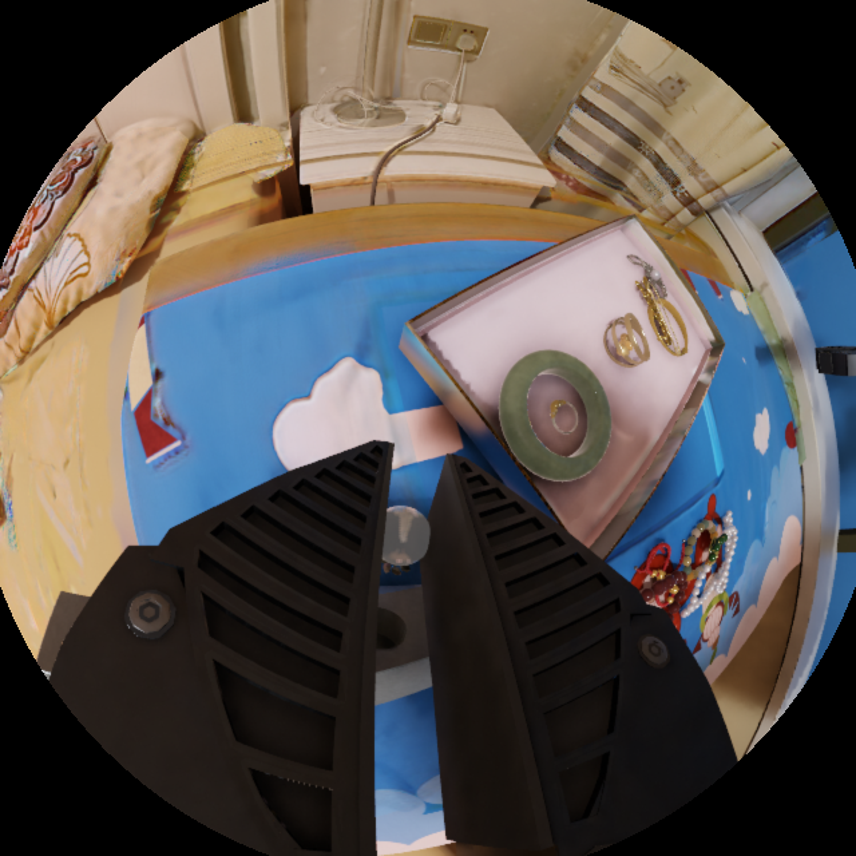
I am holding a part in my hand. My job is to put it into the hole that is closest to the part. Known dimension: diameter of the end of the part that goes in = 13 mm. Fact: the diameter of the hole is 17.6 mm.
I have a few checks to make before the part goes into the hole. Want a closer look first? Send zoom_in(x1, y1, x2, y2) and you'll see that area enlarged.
zoom_in(240, 430, 510, 700)
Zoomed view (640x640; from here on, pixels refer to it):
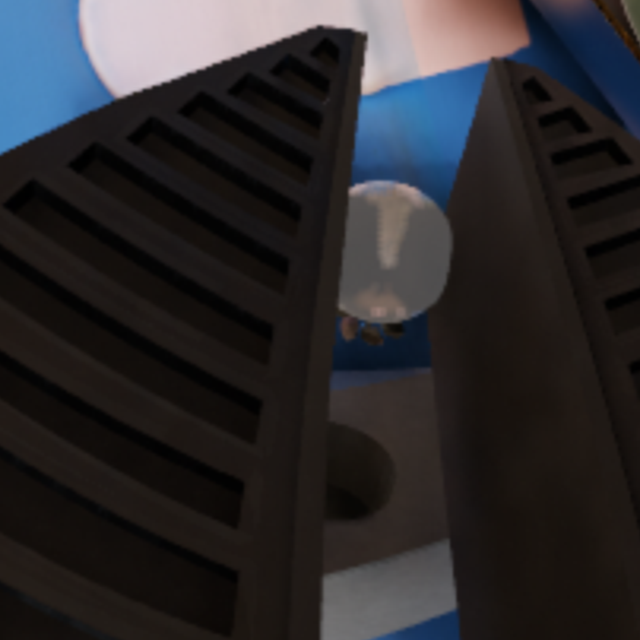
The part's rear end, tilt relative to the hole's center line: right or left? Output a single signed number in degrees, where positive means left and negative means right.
1
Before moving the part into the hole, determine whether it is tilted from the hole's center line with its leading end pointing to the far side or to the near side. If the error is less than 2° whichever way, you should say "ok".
Far side
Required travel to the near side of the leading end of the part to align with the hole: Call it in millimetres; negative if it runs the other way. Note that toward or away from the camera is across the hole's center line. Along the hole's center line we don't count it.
0
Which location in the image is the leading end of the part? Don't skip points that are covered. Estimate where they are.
[364, 335]
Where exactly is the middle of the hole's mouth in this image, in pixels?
[328, 468]
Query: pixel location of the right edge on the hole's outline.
[397, 483]
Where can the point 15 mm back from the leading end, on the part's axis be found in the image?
[383, 252]
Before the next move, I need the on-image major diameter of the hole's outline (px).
140
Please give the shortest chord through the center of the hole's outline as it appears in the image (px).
97
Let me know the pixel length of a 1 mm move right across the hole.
8.1
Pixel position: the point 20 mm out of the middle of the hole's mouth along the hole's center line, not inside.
[355, 354]
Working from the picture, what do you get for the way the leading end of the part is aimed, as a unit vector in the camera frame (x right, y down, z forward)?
[-0.19, 0.84, 0.50]
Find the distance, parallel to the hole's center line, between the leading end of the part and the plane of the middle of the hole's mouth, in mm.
23 mm
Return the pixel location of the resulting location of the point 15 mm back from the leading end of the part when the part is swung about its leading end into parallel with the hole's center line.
[392, 220]
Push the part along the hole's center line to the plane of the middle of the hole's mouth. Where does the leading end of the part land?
[332, 470]
